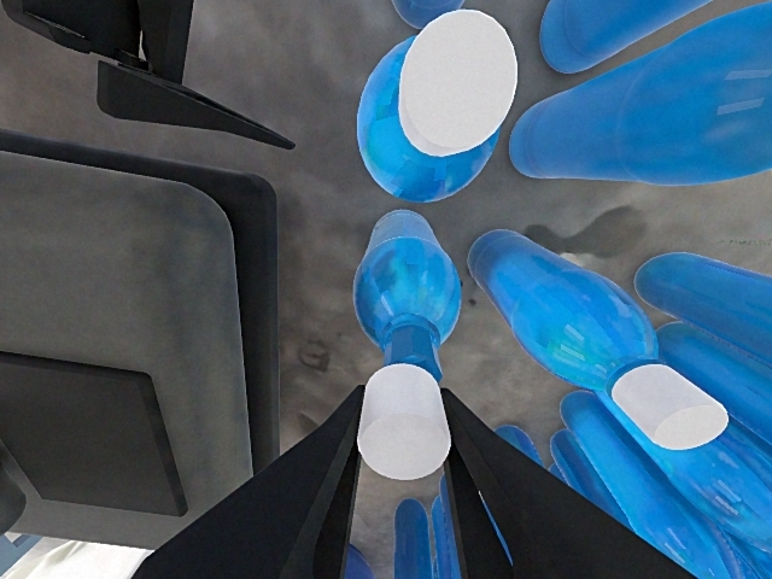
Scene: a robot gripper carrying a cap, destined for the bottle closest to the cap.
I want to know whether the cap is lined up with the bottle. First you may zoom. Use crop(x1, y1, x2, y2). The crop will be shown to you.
crop(340, 320, 510, 490)
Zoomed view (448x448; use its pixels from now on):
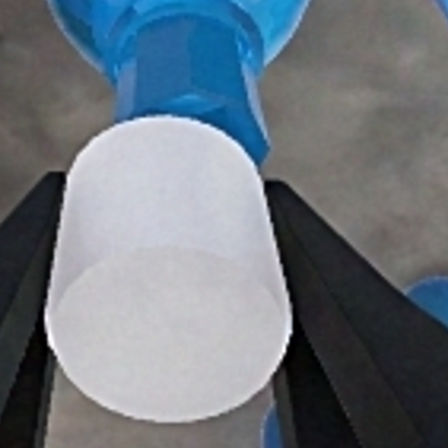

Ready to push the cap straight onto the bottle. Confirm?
No. Swing the cap's rear end 6 degrees away from the camera, pivoting on its leading end. Shift the cap 4.9 mm right and 2.9 mm towards the camera. Then slide it straight on.
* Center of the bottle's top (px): [191, 149]
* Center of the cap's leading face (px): [163, 200]
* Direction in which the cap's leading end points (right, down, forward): [0.04, -0.32, 0.95]
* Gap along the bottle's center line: 7.7 mm
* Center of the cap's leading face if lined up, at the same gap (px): [194, 185]
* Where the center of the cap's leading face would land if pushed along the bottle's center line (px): [162, 164]
